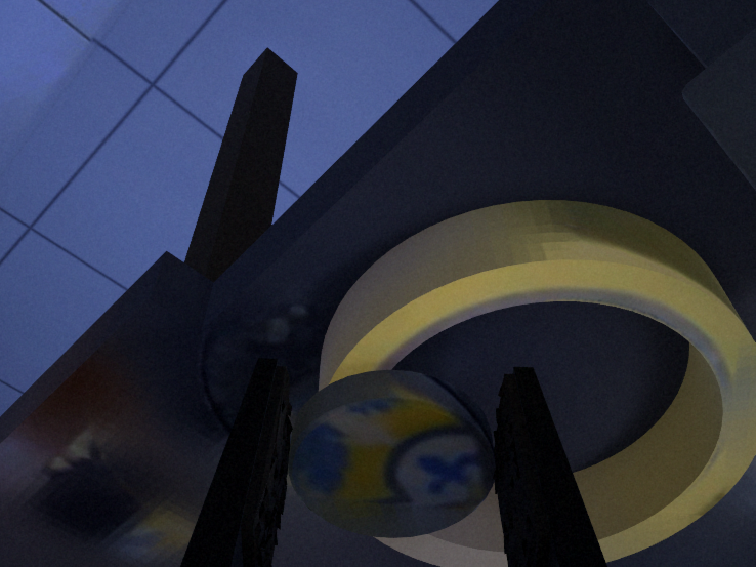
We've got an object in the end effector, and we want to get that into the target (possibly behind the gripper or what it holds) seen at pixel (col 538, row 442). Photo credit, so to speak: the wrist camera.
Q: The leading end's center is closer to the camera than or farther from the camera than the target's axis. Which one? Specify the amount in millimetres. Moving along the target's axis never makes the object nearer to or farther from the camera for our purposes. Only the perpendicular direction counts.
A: Closer, 9.6 mm
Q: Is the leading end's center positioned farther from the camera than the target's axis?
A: No
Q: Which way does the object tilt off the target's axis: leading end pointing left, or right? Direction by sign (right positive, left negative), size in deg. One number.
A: 2
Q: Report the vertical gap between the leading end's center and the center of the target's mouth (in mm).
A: 2.1 mm
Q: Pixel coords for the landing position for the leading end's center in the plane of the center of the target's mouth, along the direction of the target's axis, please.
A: (391, 430)
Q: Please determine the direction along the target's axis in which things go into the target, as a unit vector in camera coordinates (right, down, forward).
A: [0.00, -0.58, 0.81]
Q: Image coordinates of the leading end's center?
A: (391, 437)
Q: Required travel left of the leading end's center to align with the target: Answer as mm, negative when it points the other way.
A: -32.3
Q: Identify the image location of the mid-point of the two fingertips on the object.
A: (392, 415)
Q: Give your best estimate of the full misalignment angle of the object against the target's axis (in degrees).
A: 2°
